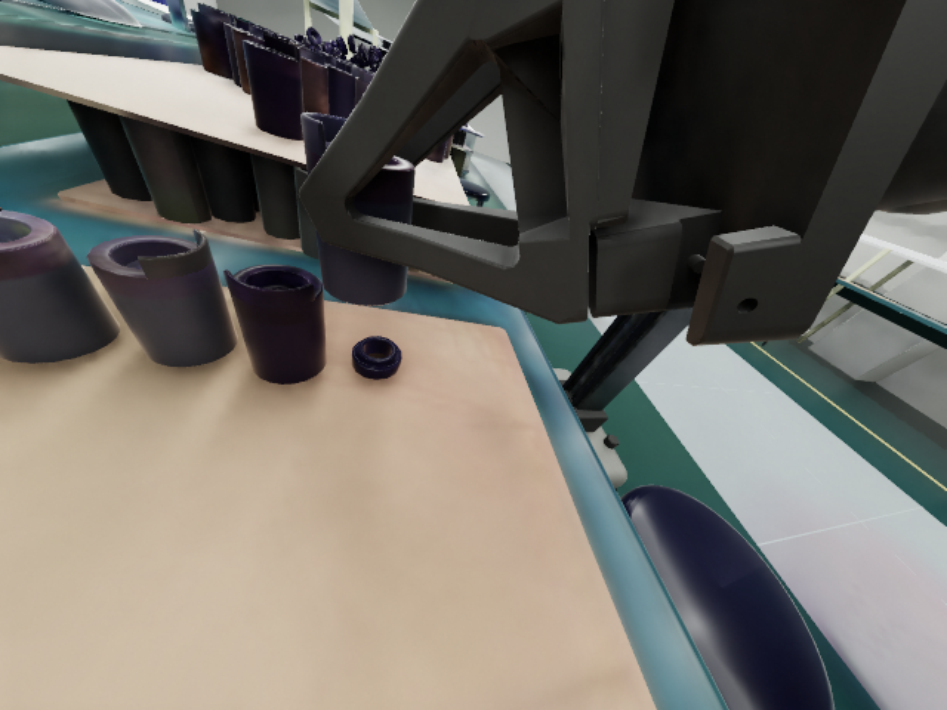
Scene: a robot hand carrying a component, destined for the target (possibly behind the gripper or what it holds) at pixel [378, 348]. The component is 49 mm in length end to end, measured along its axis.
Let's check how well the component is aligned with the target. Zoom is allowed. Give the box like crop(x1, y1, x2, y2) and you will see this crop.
crop(270, 200, 580, 510)
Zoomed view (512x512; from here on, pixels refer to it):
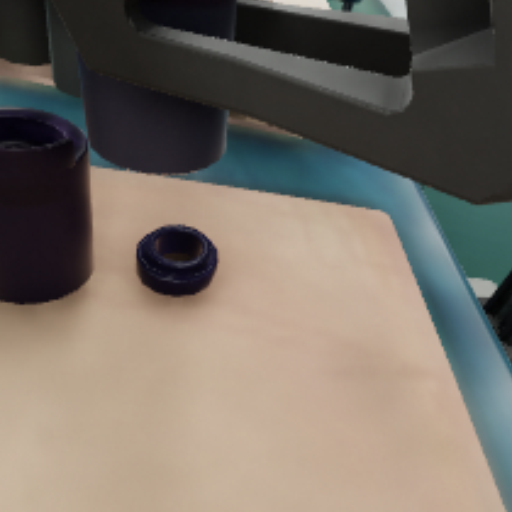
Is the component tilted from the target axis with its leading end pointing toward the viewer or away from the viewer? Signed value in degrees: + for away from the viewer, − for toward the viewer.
-2
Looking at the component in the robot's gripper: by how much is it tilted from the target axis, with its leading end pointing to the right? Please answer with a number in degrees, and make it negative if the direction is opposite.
4
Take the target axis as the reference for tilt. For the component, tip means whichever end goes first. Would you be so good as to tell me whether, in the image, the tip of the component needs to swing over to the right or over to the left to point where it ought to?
It needs to swing 4° over to the left.
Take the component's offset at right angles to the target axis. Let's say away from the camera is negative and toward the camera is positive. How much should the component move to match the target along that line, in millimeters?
-9 mm
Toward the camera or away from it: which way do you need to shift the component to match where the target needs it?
Away
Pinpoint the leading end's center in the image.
(160, 141)
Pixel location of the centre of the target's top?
(179, 244)
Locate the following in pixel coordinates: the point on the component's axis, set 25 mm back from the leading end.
(157, 31)
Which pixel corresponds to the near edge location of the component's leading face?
(154, 176)
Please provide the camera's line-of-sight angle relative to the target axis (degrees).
47°
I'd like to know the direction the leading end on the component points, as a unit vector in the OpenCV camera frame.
[-0.22, 0.74, 0.63]
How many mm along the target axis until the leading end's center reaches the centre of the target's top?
41 mm
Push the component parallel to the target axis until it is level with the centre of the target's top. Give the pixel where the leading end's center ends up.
(152, 262)
